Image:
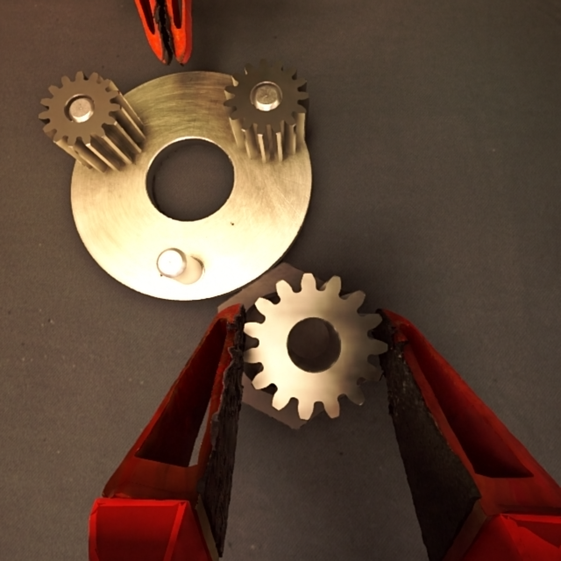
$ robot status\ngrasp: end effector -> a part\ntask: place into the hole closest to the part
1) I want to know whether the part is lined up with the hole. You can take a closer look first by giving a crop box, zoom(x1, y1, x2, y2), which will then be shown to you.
zoom(170, 190, 440, 460)
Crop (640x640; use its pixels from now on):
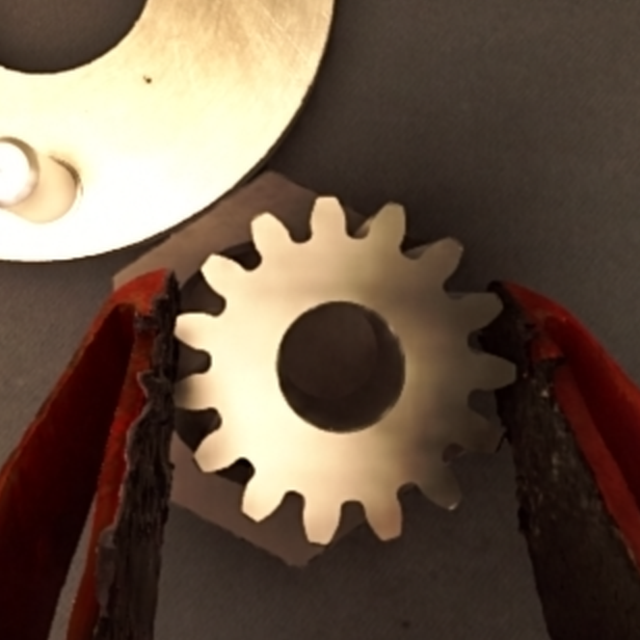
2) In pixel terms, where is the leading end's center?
x=328, y=349
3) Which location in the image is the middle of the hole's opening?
x=283, y=361
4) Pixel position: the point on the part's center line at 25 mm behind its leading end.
x=340, y=366
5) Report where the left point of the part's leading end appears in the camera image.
x=193, y=348
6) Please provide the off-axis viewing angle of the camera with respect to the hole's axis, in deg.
3°
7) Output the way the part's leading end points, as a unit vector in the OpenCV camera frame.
[0.04, 0.10, 0.99]
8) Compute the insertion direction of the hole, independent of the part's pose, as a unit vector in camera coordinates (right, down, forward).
[0.04, 0.15, 0.99]
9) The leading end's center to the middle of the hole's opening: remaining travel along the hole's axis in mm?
Unclear from nearly end-on: about 4 to 18 mm. A side view would help.
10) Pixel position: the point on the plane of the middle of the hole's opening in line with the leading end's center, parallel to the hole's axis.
x=324, y=346
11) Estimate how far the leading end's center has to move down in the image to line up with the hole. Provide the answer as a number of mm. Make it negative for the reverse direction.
3
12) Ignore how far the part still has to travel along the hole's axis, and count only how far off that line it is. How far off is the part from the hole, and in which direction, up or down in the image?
3 mm up
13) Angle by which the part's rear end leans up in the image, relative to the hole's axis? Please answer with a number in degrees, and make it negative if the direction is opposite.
-3
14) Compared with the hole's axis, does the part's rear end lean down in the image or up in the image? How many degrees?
Down, 3°
